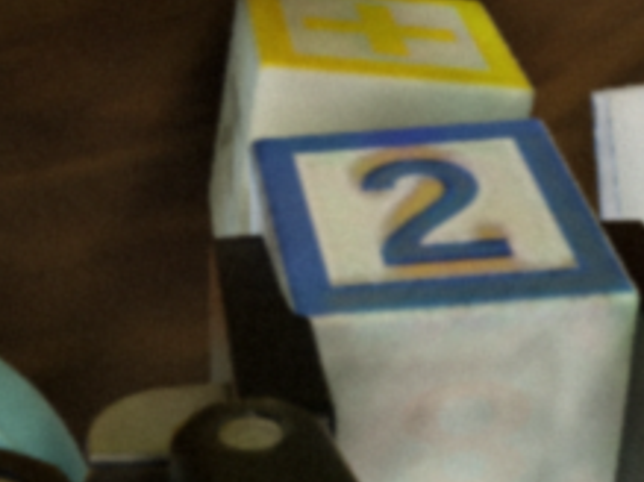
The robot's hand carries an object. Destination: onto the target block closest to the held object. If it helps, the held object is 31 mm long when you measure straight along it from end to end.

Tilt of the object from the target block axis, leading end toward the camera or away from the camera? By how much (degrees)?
Toward, 6°
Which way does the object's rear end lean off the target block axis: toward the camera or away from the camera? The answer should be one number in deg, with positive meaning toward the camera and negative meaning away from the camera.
-6
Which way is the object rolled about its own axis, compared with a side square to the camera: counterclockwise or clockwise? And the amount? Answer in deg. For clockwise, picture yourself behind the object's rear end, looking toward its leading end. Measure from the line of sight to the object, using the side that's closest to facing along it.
Clockwise, 15°
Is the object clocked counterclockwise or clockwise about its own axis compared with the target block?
Counterclockwise
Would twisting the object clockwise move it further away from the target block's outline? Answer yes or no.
No
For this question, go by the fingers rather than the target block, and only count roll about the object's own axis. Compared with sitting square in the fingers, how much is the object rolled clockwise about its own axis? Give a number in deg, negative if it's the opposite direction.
-3
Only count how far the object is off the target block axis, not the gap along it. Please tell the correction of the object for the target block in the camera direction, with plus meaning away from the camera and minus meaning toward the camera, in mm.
-2 mm
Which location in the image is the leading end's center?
[394, 248]
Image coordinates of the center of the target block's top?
[375, 203]
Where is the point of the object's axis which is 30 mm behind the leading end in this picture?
[458, 442]
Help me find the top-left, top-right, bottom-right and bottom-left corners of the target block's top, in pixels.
[256, 63], [538, 88], [488, 335], [220, 313]
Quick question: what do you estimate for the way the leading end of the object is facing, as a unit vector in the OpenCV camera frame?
[-0.05, -0.44, 0.90]
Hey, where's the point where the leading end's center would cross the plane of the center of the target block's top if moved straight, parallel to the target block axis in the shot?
[385, 220]
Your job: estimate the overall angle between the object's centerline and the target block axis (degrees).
6°
